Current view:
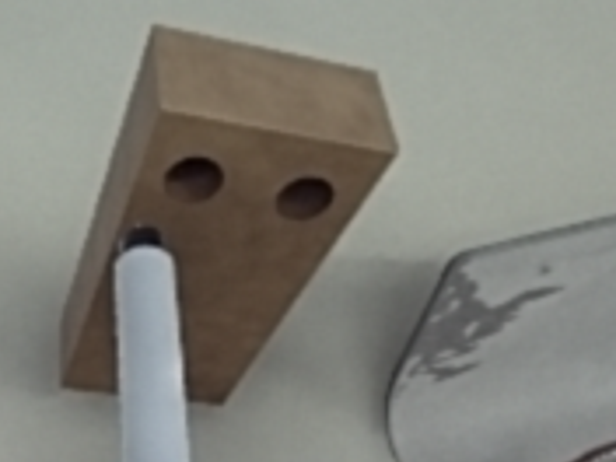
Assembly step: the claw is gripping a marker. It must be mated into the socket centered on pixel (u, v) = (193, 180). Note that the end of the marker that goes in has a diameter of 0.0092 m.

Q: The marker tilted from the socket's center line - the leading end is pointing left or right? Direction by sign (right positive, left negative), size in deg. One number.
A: 1
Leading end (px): (142, 239)
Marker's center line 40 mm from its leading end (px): (155, 451)
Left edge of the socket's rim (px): (163, 184)
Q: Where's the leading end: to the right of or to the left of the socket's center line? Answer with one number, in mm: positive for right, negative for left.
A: -9
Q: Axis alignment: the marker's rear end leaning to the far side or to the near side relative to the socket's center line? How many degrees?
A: 0°
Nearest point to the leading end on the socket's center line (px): (198, 223)
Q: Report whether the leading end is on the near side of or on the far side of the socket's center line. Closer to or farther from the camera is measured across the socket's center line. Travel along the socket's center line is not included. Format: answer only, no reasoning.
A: Far side
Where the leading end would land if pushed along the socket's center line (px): (139, 197)
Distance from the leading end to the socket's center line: 10 mm
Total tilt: 1°
